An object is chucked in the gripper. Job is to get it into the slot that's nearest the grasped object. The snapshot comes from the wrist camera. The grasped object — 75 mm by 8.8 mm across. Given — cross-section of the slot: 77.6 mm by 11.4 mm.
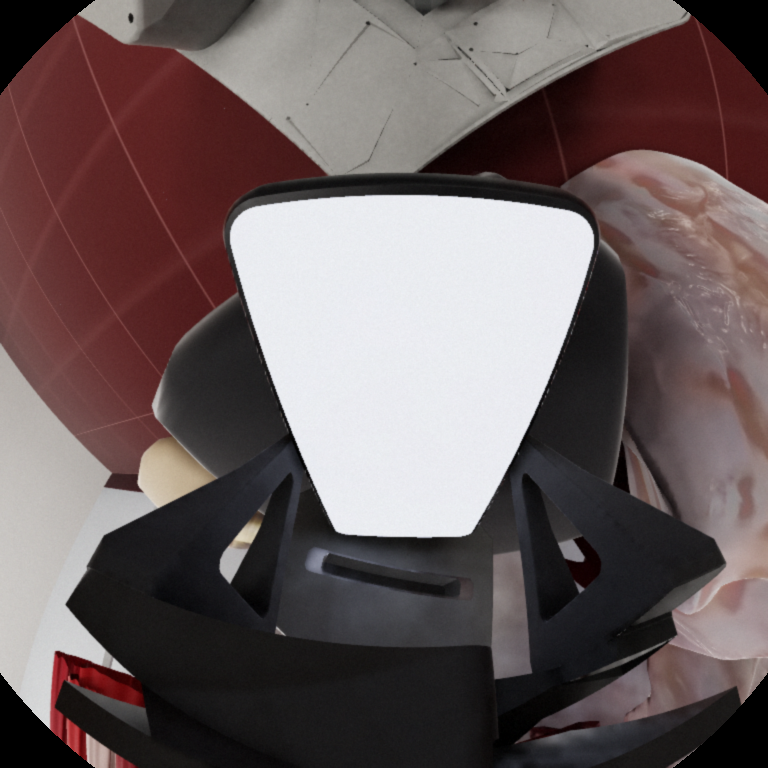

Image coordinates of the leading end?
(403, 531)

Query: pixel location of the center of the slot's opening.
(394, 578)

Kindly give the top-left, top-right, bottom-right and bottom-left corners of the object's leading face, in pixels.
(343, 521), (463, 524), (464, 537), (341, 535)

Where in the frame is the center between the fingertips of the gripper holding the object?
(407, 447)

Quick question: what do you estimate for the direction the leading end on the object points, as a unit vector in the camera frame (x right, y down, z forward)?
[0.03, 0.71, 0.71]

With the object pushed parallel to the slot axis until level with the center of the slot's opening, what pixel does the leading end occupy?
(397, 536)

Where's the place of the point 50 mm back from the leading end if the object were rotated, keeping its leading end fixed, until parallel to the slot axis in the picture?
(441, 490)

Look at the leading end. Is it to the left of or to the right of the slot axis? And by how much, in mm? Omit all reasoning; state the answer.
right, 2.2 mm

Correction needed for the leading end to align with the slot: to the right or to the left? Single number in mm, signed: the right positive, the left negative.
-2.2

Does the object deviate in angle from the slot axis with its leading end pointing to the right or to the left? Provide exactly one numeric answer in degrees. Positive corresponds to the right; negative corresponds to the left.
18

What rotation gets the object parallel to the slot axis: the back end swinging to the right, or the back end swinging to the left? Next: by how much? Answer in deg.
right, 18 deg

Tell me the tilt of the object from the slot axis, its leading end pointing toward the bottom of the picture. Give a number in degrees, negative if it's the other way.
-1

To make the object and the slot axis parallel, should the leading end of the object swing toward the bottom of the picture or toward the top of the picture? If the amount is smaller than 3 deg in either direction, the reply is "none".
none

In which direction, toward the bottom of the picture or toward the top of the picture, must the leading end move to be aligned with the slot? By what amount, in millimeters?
down, 24.6 mm

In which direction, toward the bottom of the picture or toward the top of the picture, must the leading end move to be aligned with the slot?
down

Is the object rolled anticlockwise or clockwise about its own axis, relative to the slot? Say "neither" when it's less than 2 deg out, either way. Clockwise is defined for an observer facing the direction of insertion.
anticlockwise

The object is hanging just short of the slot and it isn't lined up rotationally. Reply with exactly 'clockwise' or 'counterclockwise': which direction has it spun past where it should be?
counterclockwise
